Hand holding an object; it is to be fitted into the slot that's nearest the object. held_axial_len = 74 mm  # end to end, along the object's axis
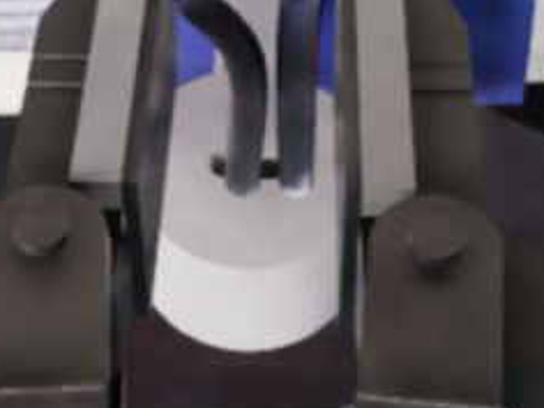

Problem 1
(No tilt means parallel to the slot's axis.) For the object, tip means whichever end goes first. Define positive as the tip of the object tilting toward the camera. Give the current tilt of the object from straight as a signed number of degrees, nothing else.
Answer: -2
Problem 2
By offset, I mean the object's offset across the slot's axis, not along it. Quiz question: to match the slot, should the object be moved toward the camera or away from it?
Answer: Away from it
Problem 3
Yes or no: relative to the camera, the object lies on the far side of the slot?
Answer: No
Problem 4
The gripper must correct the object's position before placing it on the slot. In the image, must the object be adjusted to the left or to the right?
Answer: To the left
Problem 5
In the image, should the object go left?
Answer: Yes
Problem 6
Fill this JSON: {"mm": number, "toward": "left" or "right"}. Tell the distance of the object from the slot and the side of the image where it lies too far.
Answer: {"mm": 3, "toward": "right"}
